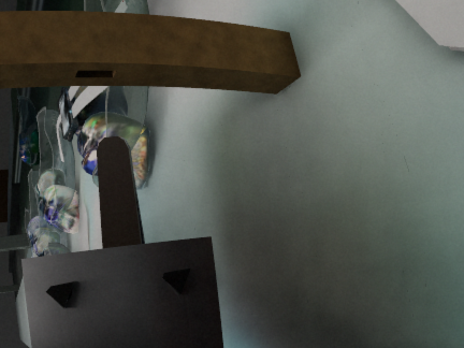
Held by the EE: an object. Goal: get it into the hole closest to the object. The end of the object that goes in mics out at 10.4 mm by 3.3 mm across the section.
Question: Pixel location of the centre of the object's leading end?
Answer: (112, 136)

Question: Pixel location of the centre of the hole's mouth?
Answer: (95, 74)

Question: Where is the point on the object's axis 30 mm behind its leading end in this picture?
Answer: (123, 235)

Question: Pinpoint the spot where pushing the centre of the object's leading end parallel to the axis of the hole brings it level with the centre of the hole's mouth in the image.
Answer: (105, 84)

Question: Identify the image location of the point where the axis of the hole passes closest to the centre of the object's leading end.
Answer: (103, 128)

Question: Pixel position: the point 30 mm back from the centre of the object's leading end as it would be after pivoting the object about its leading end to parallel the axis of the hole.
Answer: (125, 234)

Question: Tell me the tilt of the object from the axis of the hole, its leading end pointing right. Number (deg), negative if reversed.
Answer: 1

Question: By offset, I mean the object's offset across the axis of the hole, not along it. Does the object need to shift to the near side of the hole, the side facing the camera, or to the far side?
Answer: near

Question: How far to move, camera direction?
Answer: 8 mm toward the camera.

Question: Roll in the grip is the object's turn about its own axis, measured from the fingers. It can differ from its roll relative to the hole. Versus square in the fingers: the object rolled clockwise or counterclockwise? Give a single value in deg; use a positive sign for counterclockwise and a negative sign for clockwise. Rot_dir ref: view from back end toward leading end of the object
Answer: 12

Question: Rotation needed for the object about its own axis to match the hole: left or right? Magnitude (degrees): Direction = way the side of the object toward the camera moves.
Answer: right, 31°

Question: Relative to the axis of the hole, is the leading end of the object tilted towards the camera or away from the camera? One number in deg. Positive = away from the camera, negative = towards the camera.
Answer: -17

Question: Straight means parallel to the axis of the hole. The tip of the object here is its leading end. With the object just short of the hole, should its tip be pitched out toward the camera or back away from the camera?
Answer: Back away from the camera
